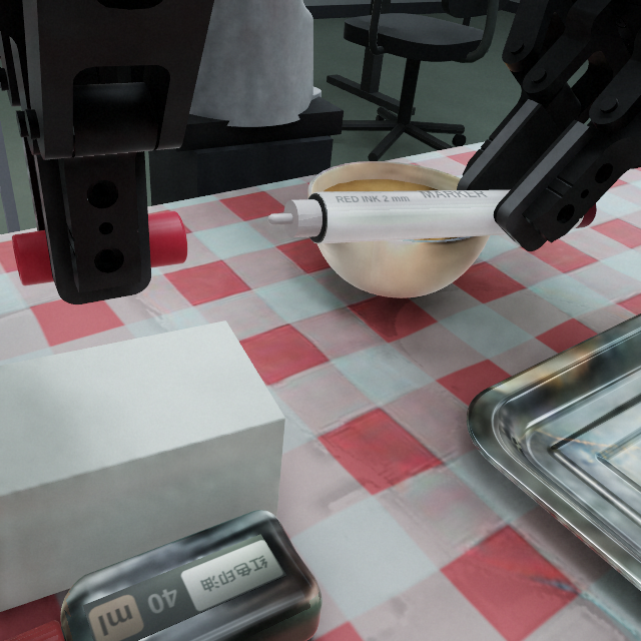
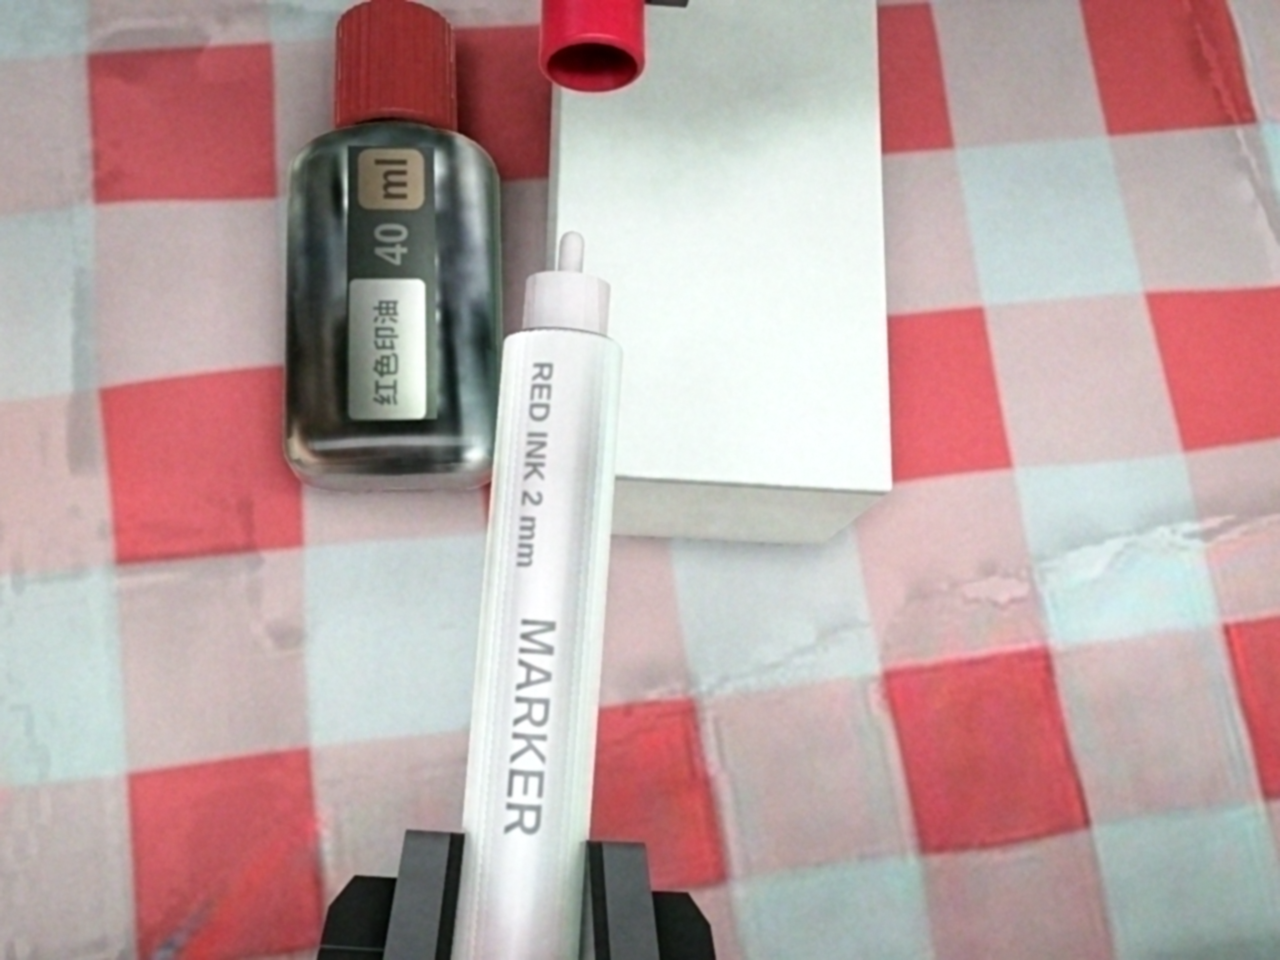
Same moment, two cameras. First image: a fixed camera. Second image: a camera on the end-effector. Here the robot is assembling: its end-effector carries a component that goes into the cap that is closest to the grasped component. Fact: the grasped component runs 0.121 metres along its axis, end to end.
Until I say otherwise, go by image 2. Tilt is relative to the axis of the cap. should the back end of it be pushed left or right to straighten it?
right

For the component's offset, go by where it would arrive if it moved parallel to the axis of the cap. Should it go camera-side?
No.

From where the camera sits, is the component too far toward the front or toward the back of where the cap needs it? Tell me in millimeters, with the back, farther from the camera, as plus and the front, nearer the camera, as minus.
-2.9 mm

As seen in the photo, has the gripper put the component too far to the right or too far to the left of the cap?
It has put it too far to the left.

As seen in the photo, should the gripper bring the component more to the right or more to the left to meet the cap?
It should bring it more to the right.

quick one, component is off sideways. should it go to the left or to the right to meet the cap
to the right

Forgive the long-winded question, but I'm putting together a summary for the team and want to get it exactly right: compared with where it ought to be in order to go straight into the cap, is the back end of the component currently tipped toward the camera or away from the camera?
Away

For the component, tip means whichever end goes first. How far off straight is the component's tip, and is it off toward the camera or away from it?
5°, toward the camera
